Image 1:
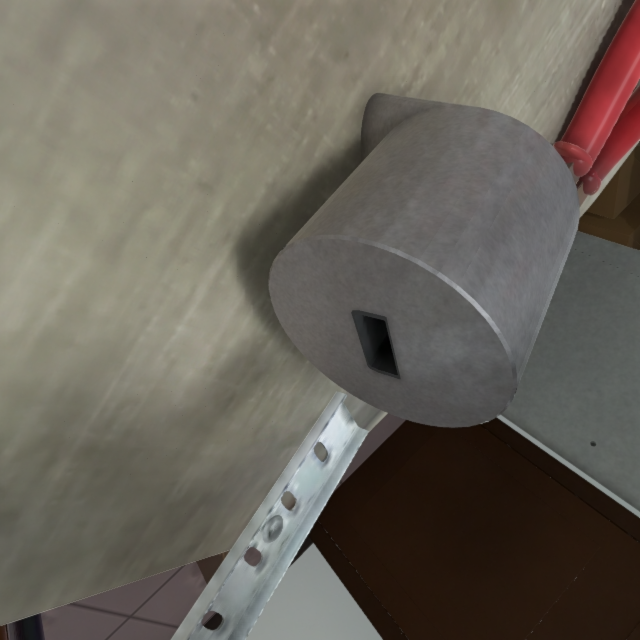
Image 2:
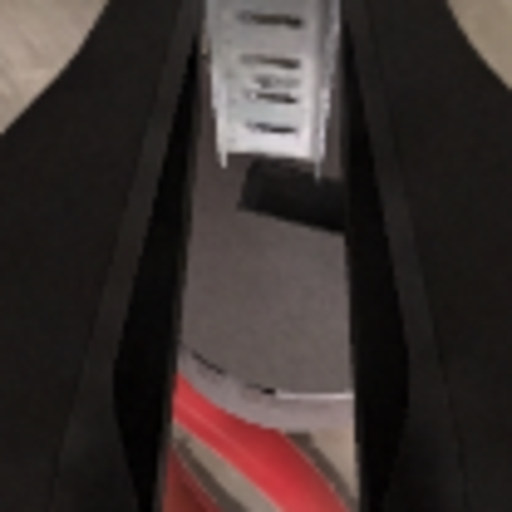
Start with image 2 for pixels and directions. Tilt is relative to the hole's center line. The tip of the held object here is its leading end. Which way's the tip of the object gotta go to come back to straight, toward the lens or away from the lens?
Away
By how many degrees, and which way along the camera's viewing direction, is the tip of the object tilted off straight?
2.1° toward the camera
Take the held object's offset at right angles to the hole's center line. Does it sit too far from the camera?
Yes.
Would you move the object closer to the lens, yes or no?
Yes
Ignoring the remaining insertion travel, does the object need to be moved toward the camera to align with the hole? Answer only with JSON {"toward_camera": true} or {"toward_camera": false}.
{"toward_camera": true}
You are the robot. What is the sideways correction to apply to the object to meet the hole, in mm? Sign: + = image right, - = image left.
+7 mm
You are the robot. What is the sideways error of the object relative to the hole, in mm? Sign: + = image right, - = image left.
-7 mm
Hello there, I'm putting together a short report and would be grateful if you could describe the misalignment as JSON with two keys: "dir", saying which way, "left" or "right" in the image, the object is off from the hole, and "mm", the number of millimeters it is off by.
{"dir": "left", "mm": 7}
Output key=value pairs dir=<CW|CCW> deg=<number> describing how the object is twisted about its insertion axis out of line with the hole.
dir=CCW deg=8.0
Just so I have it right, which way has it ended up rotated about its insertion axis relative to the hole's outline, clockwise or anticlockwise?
Anticlockwise
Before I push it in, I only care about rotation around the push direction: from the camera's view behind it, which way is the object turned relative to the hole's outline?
Counterclockwise
